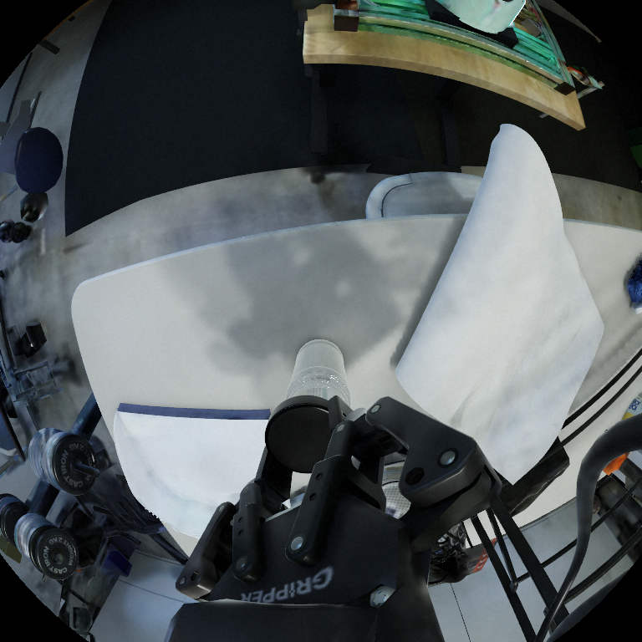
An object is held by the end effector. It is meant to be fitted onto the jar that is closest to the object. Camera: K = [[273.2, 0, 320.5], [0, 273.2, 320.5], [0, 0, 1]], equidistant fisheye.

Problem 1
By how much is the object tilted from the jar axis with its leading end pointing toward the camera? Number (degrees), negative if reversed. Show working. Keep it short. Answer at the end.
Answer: Leading end at x=307, y=431
10 mm back along its center line: x=306, y=439
If it were straight, that would be at x=306, y=440
The difference has a component of 1.3 px toward the camera
At about 1.31 px/mm, that's 1.3 / 1.31 = 1.0 mm
Its back end leans asin(1.0 / 10) = 6° that way, so its leading end points away from the camera
Answer: -6
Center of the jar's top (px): x=317, y=411
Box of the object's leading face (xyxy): [267, 394, 347, 462]
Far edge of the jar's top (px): x=315, y=436
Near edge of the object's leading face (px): x=309, y=394
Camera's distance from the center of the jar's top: 19.1 cm
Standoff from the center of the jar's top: 21.4 mm
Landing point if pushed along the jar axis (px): x=308, y=413
